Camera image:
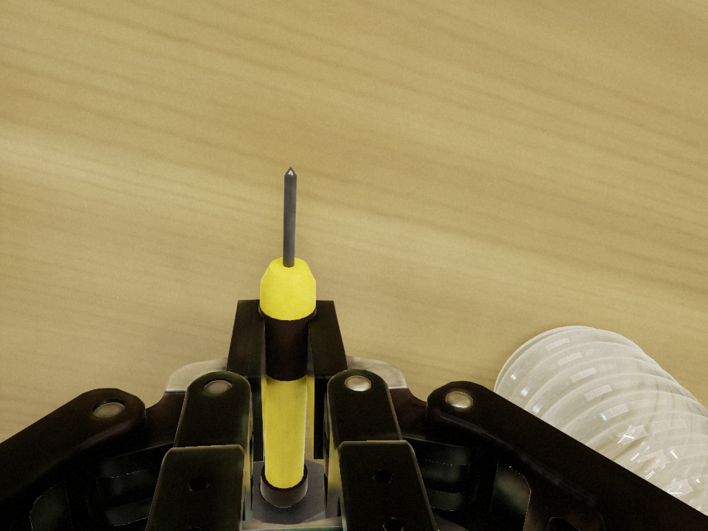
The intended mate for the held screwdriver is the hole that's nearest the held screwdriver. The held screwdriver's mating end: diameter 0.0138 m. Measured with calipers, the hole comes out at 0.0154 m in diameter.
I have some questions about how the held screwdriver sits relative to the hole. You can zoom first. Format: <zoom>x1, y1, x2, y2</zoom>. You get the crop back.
<zoom>160, 251, 440, 531</zoom>
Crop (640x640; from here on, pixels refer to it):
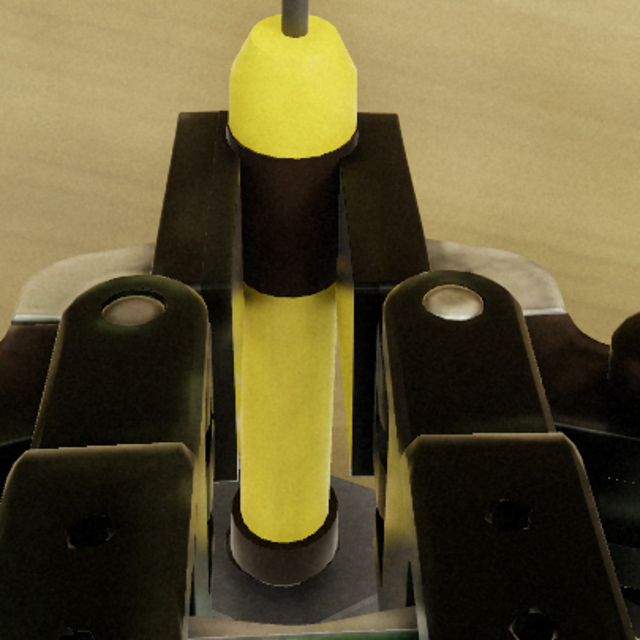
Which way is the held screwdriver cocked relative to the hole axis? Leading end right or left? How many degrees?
right, 1°
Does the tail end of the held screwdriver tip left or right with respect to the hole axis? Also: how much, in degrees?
left, 1°
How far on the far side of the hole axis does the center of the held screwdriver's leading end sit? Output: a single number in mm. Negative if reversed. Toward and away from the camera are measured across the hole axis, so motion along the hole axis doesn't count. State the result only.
-5.0
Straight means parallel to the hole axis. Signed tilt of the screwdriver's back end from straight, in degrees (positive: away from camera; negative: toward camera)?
-9°
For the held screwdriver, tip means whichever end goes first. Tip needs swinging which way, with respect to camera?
Toward the camera.
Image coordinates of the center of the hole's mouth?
(282, 540)
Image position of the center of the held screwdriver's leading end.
(284, 554)
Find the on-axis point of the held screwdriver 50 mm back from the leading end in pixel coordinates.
(290, 258)
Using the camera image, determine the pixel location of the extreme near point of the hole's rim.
(281, 582)
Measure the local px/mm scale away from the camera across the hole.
5.2
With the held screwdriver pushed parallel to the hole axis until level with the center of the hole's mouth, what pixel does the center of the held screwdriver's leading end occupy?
(283, 567)
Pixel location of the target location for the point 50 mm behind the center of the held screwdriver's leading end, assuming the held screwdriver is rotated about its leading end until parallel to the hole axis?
(295, 218)
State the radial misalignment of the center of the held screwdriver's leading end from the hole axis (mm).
5.0 mm
